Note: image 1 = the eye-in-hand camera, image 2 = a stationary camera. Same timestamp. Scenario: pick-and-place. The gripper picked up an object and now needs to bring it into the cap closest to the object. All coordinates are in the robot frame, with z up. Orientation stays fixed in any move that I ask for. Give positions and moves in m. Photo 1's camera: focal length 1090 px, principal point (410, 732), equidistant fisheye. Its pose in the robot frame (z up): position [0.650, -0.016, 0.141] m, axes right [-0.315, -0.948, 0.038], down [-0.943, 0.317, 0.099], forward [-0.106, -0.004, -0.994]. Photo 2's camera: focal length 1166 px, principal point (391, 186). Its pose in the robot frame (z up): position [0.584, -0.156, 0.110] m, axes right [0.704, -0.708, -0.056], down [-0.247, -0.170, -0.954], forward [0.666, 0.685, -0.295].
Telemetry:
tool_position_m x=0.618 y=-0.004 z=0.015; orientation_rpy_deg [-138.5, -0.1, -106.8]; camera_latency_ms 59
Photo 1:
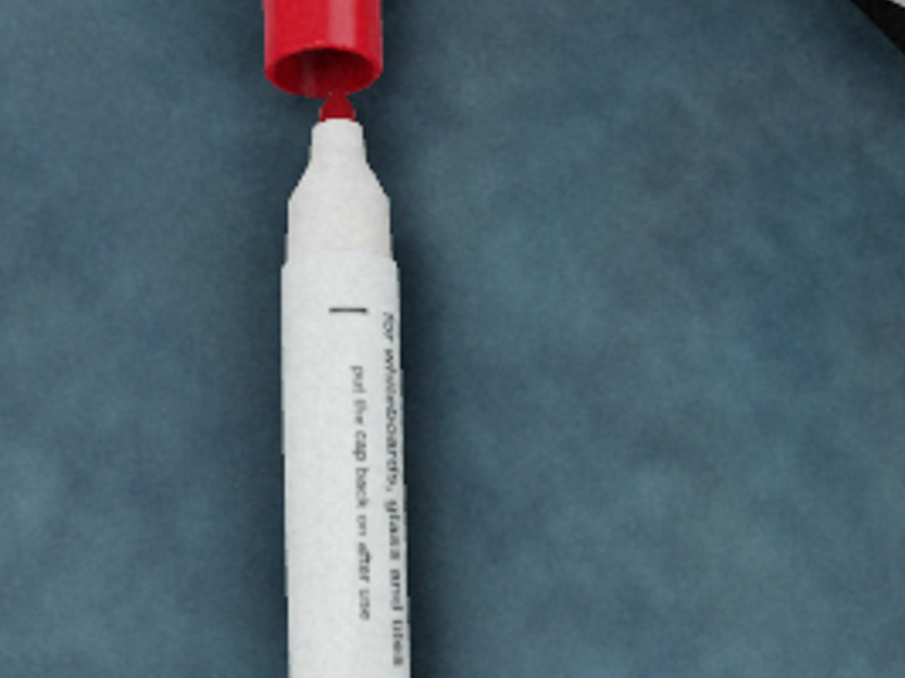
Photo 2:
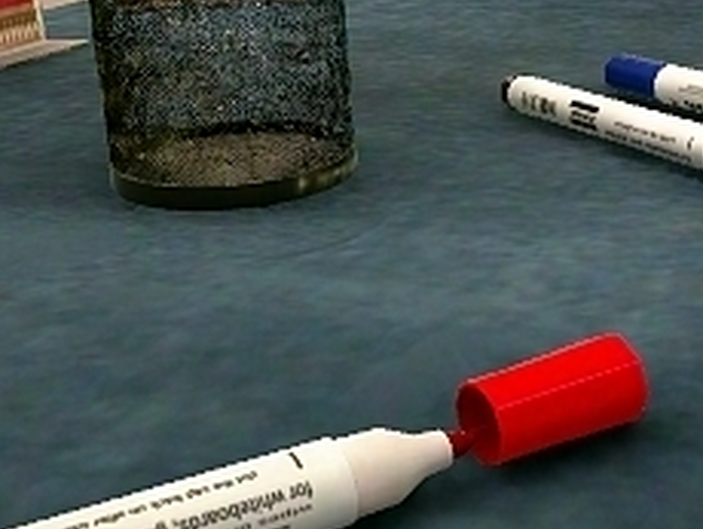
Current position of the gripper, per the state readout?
x=0.618 y=-0.004 z=0.015
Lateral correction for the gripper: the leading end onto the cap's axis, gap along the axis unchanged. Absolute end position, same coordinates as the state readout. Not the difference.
x=0.618 y=-0.002 z=0.017
